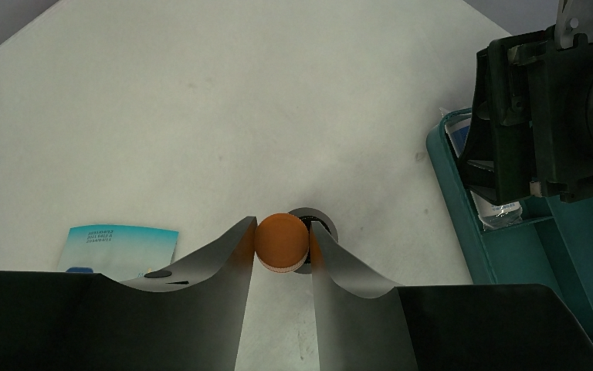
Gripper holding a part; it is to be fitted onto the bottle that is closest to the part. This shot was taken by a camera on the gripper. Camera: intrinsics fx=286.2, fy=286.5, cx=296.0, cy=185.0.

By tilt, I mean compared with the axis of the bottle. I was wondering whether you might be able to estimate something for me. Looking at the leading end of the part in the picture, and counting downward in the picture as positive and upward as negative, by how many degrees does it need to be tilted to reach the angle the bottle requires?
-12°
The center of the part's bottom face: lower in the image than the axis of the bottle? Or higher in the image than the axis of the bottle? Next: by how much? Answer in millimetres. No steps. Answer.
Lower, 4 mm
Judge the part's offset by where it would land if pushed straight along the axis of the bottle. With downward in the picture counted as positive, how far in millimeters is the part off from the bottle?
+4 mm
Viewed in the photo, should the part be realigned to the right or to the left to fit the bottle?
Right
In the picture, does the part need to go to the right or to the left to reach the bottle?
It needs to go to the right.
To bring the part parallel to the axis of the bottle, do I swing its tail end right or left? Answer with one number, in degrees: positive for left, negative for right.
-2
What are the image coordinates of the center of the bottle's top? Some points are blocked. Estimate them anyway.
(310, 238)
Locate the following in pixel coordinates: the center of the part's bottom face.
(282, 246)
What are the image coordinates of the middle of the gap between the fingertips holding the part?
(282, 214)
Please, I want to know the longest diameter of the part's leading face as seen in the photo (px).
53 px
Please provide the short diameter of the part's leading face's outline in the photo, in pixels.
52 px
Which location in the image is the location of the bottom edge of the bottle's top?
(310, 260)
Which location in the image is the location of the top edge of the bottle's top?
(310, 217)
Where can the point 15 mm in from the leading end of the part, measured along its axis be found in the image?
(281, 239)
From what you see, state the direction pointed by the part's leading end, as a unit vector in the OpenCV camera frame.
[-0.01, 0.41, 0.91]
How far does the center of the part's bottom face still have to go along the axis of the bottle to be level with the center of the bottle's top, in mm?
Unclear when looking along the axis: probably 0 to 17 mm. A side view would settle it.
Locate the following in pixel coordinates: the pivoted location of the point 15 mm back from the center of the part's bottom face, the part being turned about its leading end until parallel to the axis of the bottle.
(282, 246)
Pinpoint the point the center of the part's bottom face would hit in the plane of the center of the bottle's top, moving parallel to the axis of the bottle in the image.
(282, 246)
